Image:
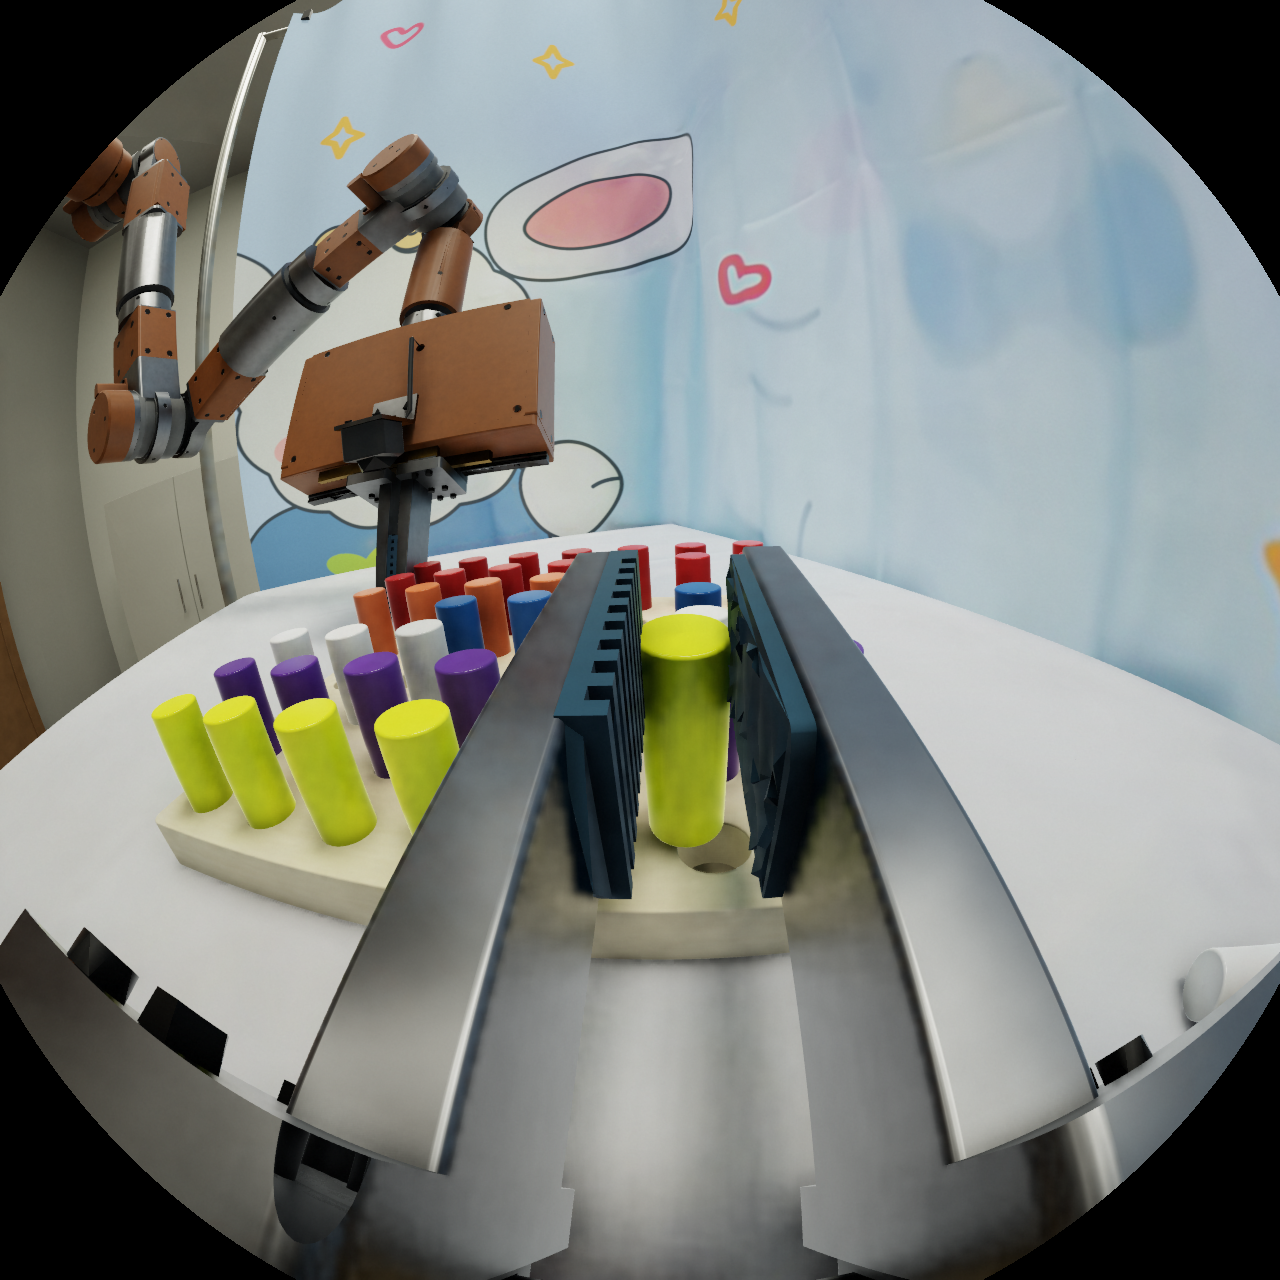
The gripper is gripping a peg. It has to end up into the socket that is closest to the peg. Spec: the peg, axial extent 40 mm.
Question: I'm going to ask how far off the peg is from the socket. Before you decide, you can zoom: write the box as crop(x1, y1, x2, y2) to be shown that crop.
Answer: crop(510, 570, 860, 920)
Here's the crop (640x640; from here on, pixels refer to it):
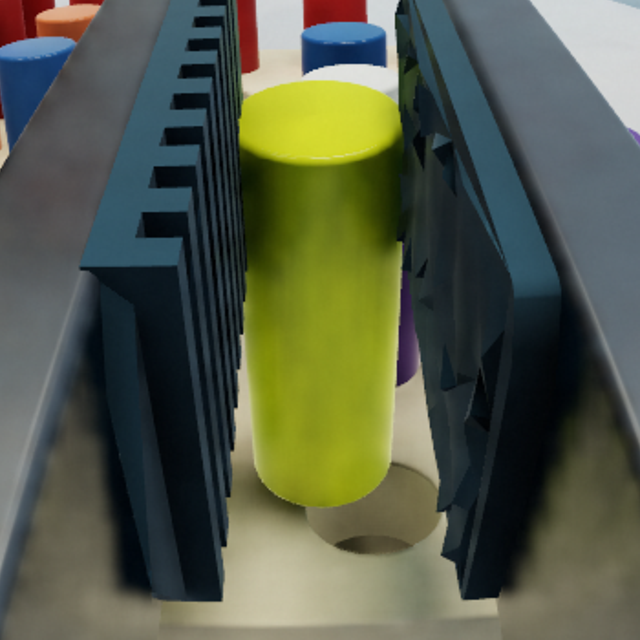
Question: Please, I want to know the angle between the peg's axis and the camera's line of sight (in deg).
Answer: 42
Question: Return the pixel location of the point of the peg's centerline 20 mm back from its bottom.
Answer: (320, 312)
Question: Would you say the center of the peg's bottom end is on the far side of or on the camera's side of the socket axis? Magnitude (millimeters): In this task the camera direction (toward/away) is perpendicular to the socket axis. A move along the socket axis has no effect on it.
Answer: 5 mm to the far side
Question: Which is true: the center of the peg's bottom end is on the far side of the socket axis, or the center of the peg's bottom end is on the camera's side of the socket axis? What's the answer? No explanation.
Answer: Far side
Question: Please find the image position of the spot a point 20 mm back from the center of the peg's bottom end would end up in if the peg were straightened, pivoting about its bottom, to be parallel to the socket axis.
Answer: (319, 296)
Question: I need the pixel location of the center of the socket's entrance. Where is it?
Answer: (374, 503)
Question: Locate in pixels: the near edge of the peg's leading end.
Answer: (320, 510)
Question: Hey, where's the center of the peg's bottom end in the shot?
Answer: (322, 457)
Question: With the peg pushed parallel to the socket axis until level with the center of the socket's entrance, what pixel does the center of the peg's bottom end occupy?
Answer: (322, 473)
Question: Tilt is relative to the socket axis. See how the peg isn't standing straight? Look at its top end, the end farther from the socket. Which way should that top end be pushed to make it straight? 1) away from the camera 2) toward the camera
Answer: 1
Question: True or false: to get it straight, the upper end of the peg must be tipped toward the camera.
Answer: False
